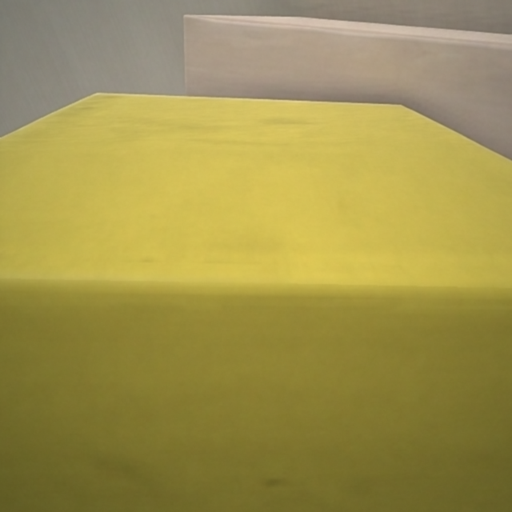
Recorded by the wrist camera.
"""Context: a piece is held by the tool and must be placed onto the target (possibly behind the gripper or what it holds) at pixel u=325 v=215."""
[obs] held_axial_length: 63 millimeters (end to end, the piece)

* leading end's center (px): (246, 237)
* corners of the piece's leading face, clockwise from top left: (93, 91), (404, 103), (354, 339), (129, 337)
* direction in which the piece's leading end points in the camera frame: [-0.03, -0.49, 0.87]
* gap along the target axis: 17 mm
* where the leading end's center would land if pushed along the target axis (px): (275, 209)
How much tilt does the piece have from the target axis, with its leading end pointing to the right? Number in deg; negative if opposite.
-26
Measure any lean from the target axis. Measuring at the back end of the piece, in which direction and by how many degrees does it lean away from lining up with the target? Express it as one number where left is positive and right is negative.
-26°
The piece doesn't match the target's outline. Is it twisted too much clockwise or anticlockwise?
anticlockwise
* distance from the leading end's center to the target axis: 13 mm
